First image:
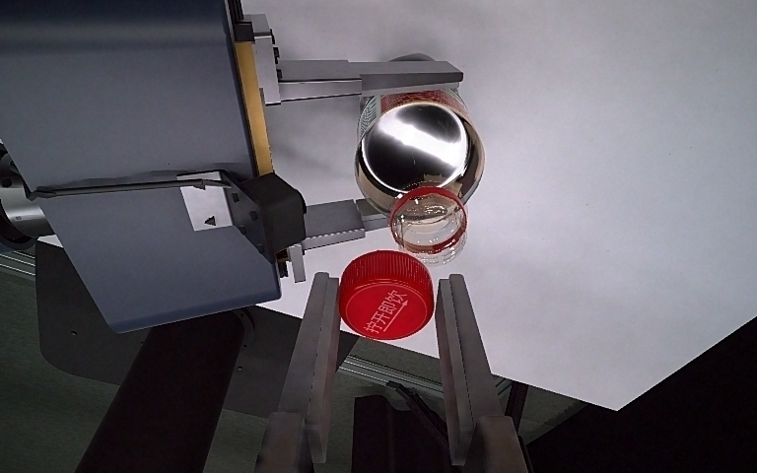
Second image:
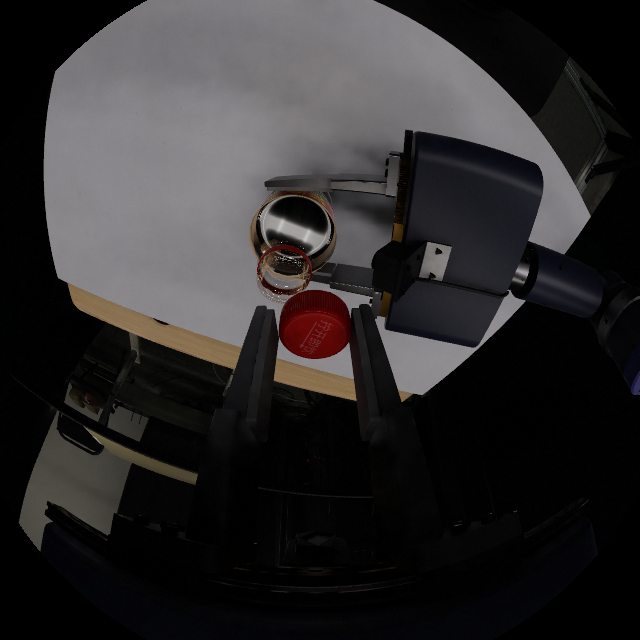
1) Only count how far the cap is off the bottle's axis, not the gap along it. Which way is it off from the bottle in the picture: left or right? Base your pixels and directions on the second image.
Right
